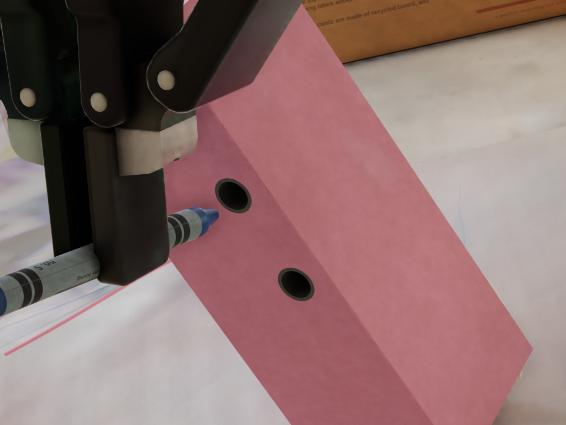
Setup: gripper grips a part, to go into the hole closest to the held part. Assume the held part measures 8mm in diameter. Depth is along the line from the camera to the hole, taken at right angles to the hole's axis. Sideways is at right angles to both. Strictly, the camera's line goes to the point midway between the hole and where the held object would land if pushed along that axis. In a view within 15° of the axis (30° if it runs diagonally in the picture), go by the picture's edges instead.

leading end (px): (215, 214)
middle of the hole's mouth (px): (233, 195)
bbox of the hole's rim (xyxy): [218, 181, 247, 209]
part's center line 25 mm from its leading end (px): (163, 234)
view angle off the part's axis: 34.2°
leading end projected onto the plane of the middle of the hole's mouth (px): (232, 195)

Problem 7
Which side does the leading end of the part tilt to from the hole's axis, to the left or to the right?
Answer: right

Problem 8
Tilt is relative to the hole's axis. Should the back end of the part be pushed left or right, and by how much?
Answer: Right, 15.2°

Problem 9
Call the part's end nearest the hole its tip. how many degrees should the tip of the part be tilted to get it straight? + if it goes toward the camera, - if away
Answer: +14.9°

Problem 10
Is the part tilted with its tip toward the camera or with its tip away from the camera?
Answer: It's tilted 14.9° with its tip away from the camera.
